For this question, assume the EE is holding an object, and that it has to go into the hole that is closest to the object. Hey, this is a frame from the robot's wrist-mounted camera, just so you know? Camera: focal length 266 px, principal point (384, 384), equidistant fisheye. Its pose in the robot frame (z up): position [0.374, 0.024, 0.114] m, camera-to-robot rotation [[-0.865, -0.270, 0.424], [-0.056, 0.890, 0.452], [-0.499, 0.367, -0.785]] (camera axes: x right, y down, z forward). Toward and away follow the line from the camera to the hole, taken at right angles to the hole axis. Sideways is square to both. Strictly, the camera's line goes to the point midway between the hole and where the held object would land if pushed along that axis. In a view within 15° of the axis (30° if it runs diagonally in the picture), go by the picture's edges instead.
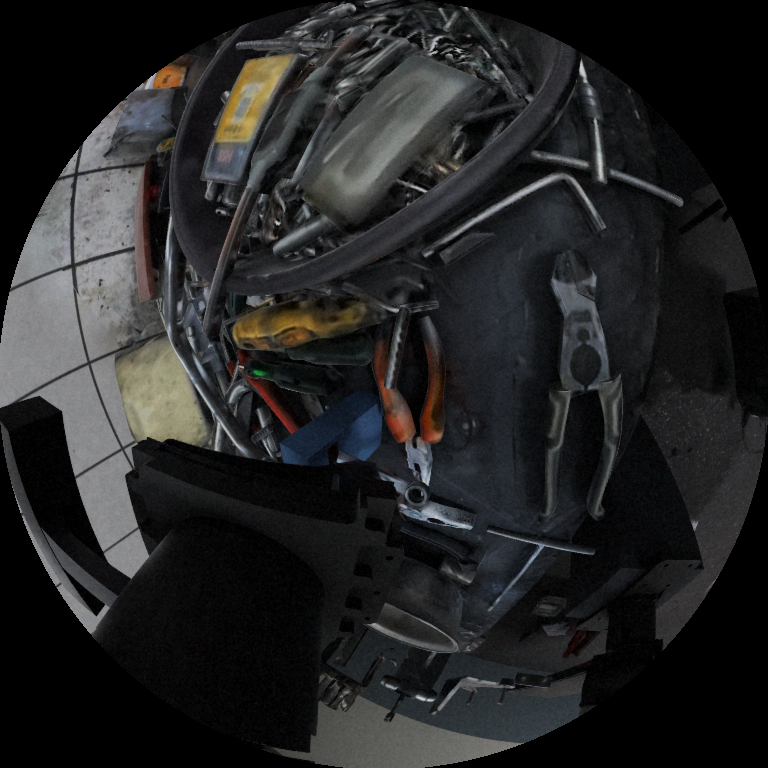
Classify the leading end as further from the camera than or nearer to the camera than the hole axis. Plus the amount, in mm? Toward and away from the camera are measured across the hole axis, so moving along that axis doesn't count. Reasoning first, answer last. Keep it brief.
Leading end at (339, 455), hole at (333, 454)
Gap along the axis ≈ 2.1 mm
Pushed straight in, it lands at (336, 454)
Its miss has a component of 3.3 px further from the camera
Scale that way ≈ 0.72 px/mm
Offset = 3.3 / 0.72 = 4.6 mm
Final answer: 4.6 mm further
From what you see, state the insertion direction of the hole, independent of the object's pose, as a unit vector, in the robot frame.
[1.00, 0.00, 0.00]
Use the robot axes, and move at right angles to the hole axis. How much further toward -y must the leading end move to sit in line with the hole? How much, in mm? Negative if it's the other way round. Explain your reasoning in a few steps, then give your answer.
Move toward the bottom of the picture ≈ 0.8 mm, along [0.00, 0.64, 0.77]
Move further from the camera ≈ -4.6 mm, along [0.00, 0.77, -0.64]
y: 0.8 × 0.64 + -4.6 × 0.77 = -3.0 mm
Final answer: +3.0
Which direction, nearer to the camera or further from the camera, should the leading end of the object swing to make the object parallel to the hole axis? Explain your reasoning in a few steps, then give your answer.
If it were straight, the object would be seen about 62° from end-on
It's seen about 67° from end-on
Its back end leans 67 - 62 = 5° further from the camera, so its leading end points nearer to the camera
Final answer: further
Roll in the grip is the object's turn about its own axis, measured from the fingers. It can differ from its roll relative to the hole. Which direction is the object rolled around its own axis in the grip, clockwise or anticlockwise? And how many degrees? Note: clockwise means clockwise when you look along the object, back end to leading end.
Hard to tell from this view: probably between 14 deg clockwise and 21 deg anticlockwise. I'd look again from closer, or from another side.
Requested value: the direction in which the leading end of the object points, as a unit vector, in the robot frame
[1.00, -0.08, 0.04]
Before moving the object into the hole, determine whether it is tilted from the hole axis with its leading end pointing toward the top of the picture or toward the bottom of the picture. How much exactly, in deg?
1 deg up
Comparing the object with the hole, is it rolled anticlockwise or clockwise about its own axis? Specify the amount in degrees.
Can't tell exactly from this view: probably between 48 deg clockwise and 13 deg clockwise. A closer look or another angle would help.
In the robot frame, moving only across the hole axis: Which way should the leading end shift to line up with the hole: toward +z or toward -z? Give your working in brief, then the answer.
Move toward the bottom of the picture ≈ 0.8 mm, along [0.00, 0.64, 0.77]
Move further from the camera ≈ -4.6 mm, along [0.00, 0.77, -0.64]
z: 0.8 × 0.77 + -4.6 × -0.64 = 3.6 mm
Final answer: +z
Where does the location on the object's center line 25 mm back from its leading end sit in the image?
(371, 472)
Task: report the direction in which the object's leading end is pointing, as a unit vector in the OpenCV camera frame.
[-0.88, -0.33, 0.35]
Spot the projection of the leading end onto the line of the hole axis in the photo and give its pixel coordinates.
(335, 455)
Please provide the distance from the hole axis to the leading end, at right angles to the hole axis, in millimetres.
4.7
